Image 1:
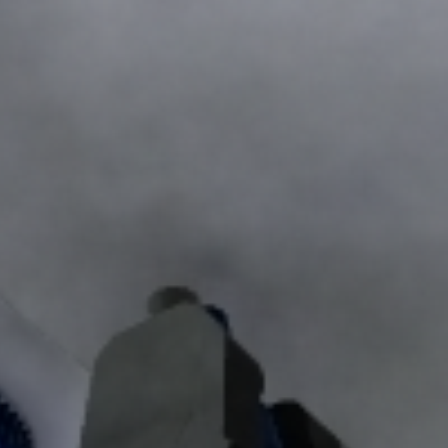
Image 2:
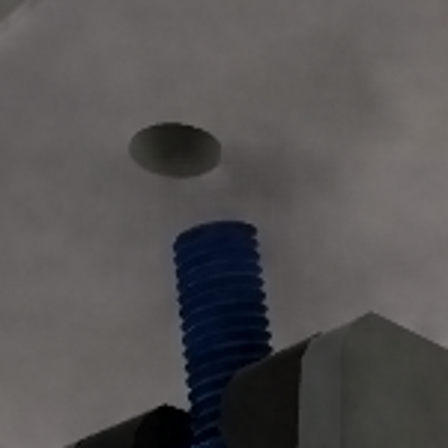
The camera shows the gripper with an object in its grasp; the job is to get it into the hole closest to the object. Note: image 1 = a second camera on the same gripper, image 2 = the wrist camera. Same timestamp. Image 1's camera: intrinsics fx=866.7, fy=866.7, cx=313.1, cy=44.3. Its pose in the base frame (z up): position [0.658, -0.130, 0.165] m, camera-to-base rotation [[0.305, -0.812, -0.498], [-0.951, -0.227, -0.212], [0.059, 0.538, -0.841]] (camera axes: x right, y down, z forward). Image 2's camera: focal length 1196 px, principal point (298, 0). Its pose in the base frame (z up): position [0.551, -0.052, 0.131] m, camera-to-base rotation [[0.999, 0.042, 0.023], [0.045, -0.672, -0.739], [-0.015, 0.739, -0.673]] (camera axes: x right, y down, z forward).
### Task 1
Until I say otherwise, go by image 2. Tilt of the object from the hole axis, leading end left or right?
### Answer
left

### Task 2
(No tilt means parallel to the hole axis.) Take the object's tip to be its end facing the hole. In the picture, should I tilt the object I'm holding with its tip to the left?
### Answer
No

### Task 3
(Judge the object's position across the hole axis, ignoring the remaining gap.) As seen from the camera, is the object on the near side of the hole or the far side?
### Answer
far

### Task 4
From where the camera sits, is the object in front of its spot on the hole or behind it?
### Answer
behind

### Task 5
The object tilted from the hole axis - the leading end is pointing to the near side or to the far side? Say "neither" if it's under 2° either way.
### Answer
near side

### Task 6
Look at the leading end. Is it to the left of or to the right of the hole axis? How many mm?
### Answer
4 mm right

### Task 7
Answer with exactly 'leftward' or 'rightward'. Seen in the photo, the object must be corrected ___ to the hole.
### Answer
leftward
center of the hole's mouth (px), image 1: (174, 306)
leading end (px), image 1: (202, 325)
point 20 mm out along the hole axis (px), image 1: (163, 412)
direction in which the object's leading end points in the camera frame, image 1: [-0.27, -0.42, 0.86]
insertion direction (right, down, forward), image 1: [-0.06, -0.54, 0.84]
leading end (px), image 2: (214, 235)
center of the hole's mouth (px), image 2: (175, 152)
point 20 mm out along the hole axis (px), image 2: (156, 344)
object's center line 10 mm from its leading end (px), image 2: (226, 338)
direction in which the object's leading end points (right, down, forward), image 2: [-0.15, -0.84, 0.52]
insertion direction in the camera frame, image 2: [0.02, -0.74, 0.67]
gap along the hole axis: 7 mm
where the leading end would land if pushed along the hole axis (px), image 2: (218, 177)
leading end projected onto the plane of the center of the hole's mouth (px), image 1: (204, 293)
